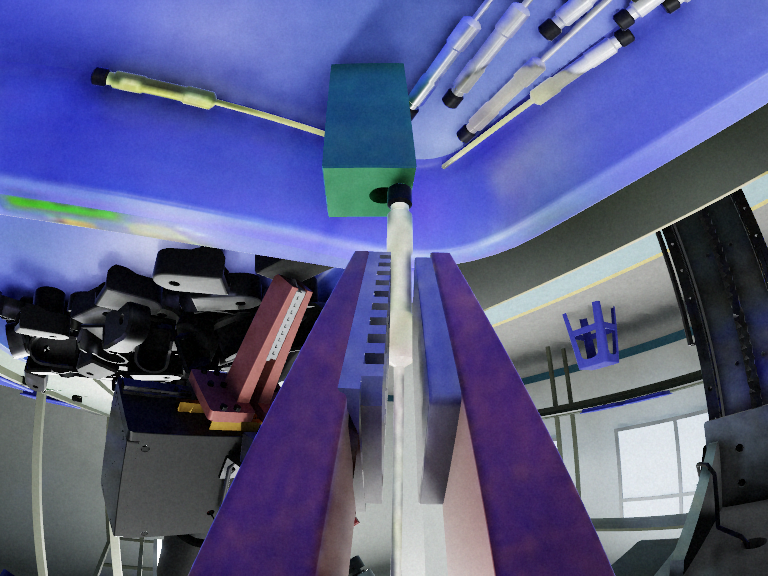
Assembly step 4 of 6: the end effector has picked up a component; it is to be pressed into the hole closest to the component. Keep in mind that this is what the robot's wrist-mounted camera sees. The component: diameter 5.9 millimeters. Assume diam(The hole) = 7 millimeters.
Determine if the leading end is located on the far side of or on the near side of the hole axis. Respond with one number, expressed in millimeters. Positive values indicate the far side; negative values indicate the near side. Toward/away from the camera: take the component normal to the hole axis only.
-4

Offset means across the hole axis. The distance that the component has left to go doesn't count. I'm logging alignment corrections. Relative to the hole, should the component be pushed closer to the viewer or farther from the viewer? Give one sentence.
It should be pushed farther from the viewer.

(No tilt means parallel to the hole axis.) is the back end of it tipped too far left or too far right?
left

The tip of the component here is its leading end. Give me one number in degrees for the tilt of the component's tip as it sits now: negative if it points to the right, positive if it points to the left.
-3°

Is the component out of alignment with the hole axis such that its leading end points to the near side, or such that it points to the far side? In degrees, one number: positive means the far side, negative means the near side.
1
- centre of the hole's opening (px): [383, 195]
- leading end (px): [399, 188]
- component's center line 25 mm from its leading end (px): [399, 282]
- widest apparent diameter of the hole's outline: 28 px
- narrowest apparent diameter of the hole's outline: 17 px
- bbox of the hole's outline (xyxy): [369, 187, 397, 203]
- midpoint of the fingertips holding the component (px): [401, 299]
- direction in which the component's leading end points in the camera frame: [0.02, -0.91, 0.40]
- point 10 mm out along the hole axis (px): [384, 228]
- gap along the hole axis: 1 mm
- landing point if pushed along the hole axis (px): [399, 184]
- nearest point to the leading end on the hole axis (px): [383, 199]
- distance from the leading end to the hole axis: 6 mm
